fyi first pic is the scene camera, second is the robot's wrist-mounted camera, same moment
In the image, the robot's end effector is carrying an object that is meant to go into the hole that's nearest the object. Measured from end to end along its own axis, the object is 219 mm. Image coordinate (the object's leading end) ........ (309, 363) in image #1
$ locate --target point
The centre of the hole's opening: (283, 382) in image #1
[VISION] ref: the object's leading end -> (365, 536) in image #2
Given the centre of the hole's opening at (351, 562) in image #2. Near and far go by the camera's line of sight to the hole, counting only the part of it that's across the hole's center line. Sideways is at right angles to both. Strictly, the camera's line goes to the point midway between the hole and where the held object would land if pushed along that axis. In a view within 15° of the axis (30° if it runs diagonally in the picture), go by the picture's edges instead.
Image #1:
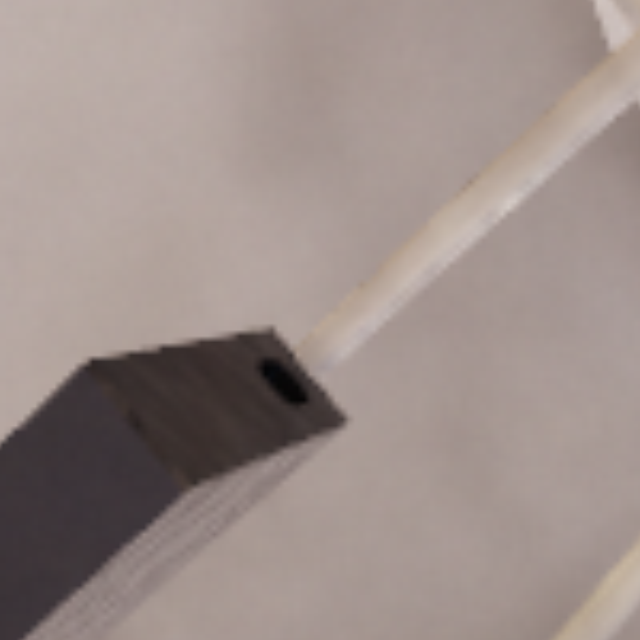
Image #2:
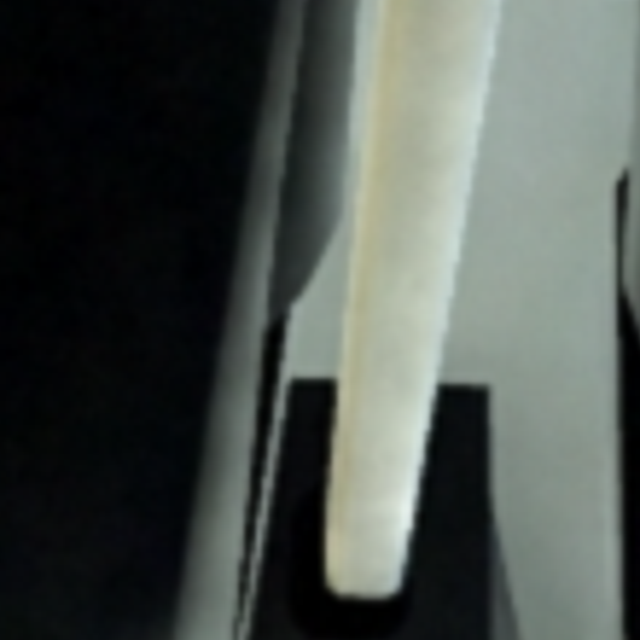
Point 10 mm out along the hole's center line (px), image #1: (362, 312)
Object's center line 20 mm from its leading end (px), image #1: (466, 216)
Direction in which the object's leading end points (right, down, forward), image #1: [-0.69, 0.59, 0.42]
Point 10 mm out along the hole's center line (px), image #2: (369, 449)
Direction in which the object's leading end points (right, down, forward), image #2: [-0.06, 0.63, 0.78]
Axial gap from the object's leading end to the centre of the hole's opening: 3 mm
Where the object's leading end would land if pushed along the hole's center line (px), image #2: (359, 572)
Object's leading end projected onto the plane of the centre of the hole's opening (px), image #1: (284, 385)
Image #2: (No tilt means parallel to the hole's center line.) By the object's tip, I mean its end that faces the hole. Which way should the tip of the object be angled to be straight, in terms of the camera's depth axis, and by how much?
Toward the camera, 4°
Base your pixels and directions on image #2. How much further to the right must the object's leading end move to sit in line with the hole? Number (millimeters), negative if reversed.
0
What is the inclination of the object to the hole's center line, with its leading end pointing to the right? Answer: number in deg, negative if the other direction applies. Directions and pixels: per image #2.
1
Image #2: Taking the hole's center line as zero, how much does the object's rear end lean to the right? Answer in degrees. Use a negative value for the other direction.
-1
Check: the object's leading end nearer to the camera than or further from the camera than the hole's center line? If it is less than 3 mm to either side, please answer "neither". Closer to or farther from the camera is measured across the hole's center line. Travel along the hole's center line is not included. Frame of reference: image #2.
neither
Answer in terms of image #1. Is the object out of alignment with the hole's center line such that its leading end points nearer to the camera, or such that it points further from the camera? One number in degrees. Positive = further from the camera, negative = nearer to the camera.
4
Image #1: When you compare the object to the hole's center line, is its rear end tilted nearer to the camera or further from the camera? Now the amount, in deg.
Nearer, 4°
